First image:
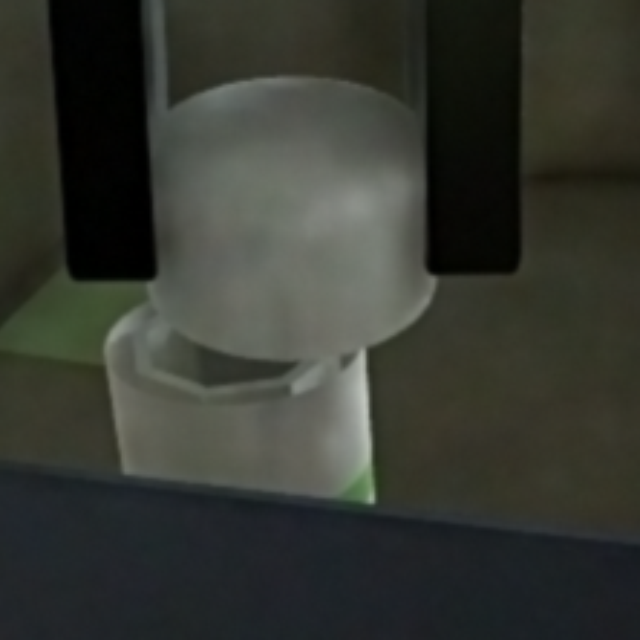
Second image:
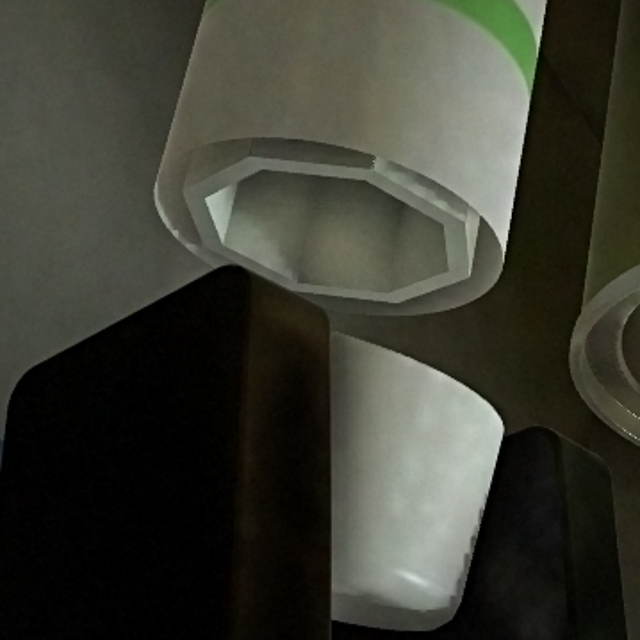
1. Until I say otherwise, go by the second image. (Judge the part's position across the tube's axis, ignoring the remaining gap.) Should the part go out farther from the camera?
No
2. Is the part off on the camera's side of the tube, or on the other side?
the other side
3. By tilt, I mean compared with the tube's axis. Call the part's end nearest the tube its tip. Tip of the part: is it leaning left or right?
Right.
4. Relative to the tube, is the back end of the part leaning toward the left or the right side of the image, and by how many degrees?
Toward the left side, 4 degrees
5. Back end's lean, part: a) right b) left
b
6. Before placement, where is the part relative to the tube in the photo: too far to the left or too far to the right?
It's too far to the right.
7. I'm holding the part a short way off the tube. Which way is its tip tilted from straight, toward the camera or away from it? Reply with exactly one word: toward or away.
toward
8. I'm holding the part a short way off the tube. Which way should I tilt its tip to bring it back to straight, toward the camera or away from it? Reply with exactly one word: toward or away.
away
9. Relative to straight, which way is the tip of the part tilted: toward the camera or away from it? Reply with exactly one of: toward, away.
toward
